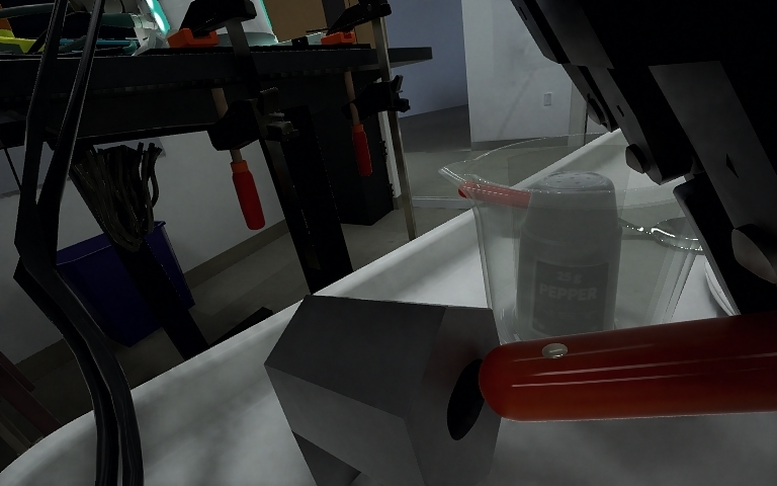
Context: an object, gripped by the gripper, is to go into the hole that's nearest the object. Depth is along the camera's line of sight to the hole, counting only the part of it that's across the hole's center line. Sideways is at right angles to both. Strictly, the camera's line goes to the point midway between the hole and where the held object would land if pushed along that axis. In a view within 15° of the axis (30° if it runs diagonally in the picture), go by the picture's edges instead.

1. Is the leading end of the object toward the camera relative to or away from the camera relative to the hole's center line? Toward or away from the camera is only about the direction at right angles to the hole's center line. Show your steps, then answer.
Leading end at [480, 381], hole at [469, 396]
Gap along the axis ≈ 1.2 mm
Pushed straight in, it lands at [475, 380]
Its miss has a component of 3.5 px away from the camera
Scale that way ≈ 2.18 px/mm
Offset = 3.5 / 2.18 = 1.6 mm
So: away
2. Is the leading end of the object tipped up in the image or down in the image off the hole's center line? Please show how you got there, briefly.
Leading end at [480, 381]
30 mm back along its center line: [647, 368]
If it were straight, that would be at [659, 425]
The difference has a component of 56.3 px up in the image
At about 6.49 px/mm, that's 56.3 / 6.49 = 8.7 mm
Its rear end leans asin(8.7 / 30) = 17° that way, so its leading end points down in the image
So: down
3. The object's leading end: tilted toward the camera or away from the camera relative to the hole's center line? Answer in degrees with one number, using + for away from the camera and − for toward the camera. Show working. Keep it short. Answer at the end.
If it were straight, the object would be seen about 65° from end-on
It's seen about 72° from end-on
Its rear end leans 72 - 65 = 7° away from the camera, so its leading end points toward the camera
So: -7
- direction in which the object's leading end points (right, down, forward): [-0.84, 0.27, 0.46]
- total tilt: 18 deg
